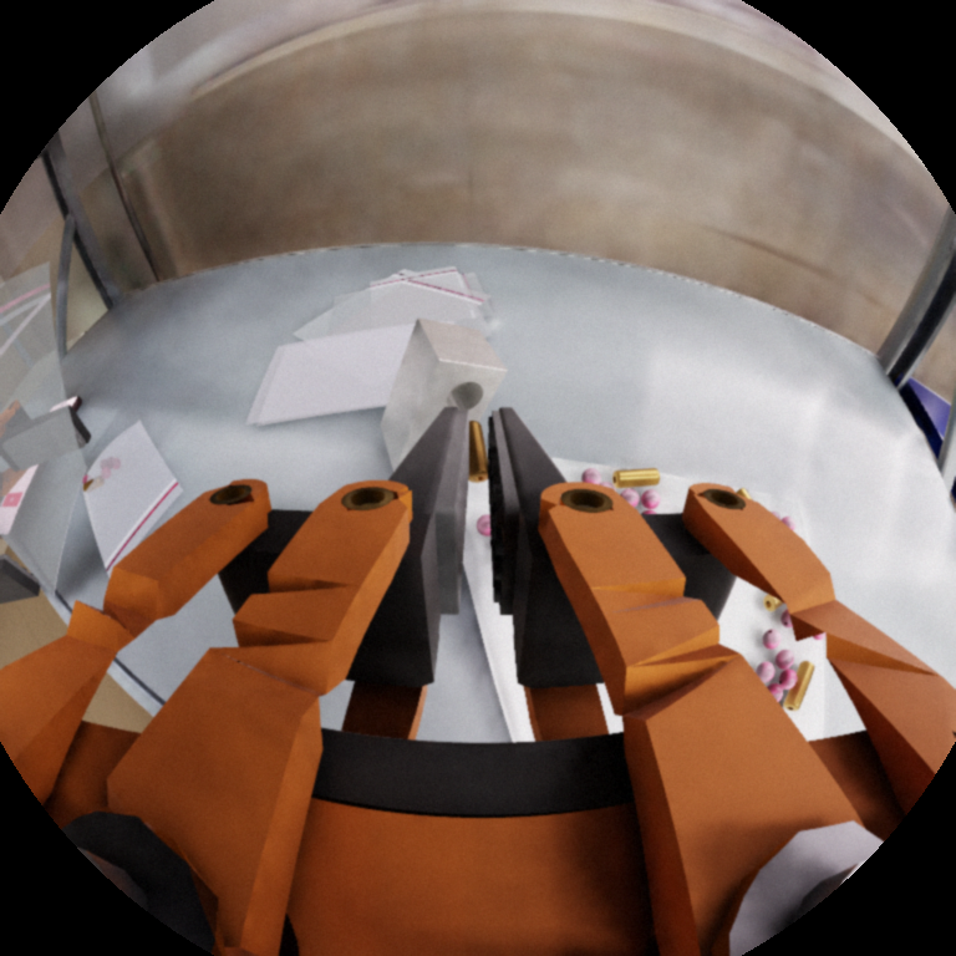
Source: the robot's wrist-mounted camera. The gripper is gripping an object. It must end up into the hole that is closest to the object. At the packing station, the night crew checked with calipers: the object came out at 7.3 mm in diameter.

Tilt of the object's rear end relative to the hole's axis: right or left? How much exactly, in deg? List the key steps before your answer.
Leading end at (470, 425)
10 mm back along its center line: (474, 452)
If it were straight, that would be at (481, 447)
The difference has a component of 7.6 px left
At about 3.19 px/mm, that's 7.6 / 3.19 = 2.4 mm
Its rear end leans asin(2.4 / 10) = 14° that way, so its leading end points right
Final answer: 14 degrees left

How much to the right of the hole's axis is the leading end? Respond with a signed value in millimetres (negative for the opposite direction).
-2.9

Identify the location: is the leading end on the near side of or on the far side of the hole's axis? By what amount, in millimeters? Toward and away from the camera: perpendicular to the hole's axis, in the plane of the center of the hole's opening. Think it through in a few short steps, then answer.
Leading end at (470, 425), hole at (465, 397)
Gap along the axis ≈ 9.5 mm
Pushed straight in, it lands at (460, 406)
Its miss has a component of 6.6 px to the far side
Scale that way ≈ 2.02 px/mm
Offset = 6.6 / 2.02 = 3.3 mm
Final answer: 3.3 mm to the far side

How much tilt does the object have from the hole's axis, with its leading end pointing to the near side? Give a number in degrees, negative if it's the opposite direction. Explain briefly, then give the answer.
Leading end at (470, 425)
10 mm back along its center line: (474, 452)
If it were straight, that would be at (481, 447)
The difference has a component of 1.7 px to the far side
At about 1.88 px/mm, that's 1.7 / 1.88 = 0.9 mm
Its rear end leans asin(0.9 / 10) = 5° that way, so its leading end points to the near side
Final answer: 5

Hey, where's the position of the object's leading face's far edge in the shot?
(473, 431)

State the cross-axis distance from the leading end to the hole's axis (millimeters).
4.4
